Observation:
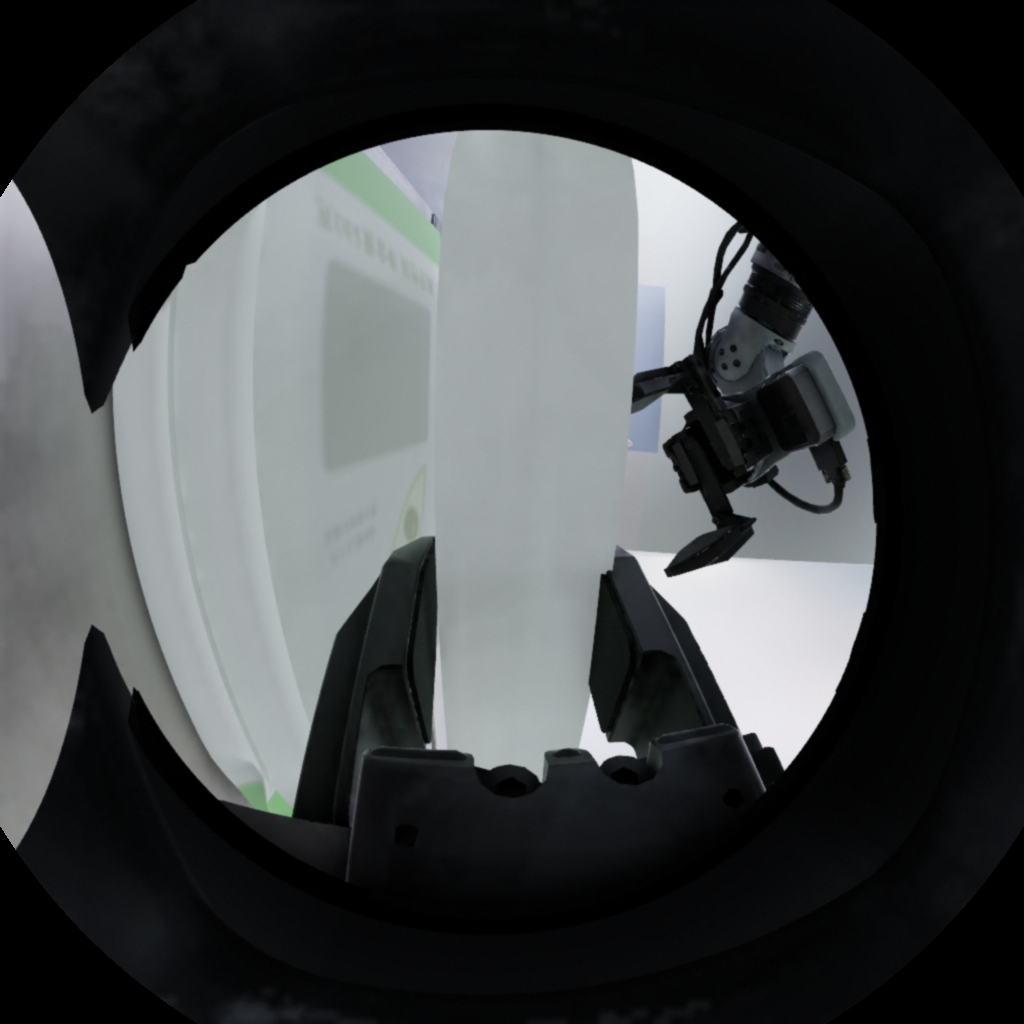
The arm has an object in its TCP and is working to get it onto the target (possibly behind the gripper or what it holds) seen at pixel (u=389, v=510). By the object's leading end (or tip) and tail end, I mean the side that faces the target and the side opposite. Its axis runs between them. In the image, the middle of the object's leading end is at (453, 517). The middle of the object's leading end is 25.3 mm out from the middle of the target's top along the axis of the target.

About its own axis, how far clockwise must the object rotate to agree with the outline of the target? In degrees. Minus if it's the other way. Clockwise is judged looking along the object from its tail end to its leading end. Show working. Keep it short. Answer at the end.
Across its leading end, its midline runs from (458, 713) to (461, 239)
Matched to the target, that would run from (458, 719) to (461, 243)
So it's rolled about 2° counterclockwise
Answer: 2

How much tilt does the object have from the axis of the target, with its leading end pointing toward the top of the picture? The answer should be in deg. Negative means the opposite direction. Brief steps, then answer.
Leading end at (453, 517)
30 mm back along its center line: (540, 518)
If it were straight, that would be at (541, 523)
The difference has a component of 5.6 px toward the top of the picture
At about 2.96 px/mm, that's 5.6 / 2.96 = 1.9 mm
Its tail end leans asin(1.9 / 30) = 4° that way, so its leading end points toward the bottom of the picture
Answer: -4

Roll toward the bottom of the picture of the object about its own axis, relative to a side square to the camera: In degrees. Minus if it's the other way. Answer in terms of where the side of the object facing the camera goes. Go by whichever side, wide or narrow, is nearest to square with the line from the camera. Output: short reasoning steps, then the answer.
Across its leading end, its midline runs from (458, 713) to (461, 239)
Square to the camera, that would run from (456, 758) to (463, 276)
So it's rolled about 19° toward the bottom of the picture
Answer: 19

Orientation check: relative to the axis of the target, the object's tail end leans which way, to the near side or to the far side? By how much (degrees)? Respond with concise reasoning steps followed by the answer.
If it were straight, the object would be seen about 74° from end-on
It's seen about 87° from end-on
Its tail end leans 87 - 74 = 13° to the far side, so its leading end points to the near side
Answer: Far side, 13°

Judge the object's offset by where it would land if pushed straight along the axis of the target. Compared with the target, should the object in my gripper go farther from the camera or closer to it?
It should go farther from the camera.
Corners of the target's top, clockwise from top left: (271, 183), (448, 298), (448, 630), (345, 816)
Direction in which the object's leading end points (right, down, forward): [-1.00, -0.01, -0.09]
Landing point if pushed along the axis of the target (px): (386, 511)
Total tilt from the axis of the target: 13°
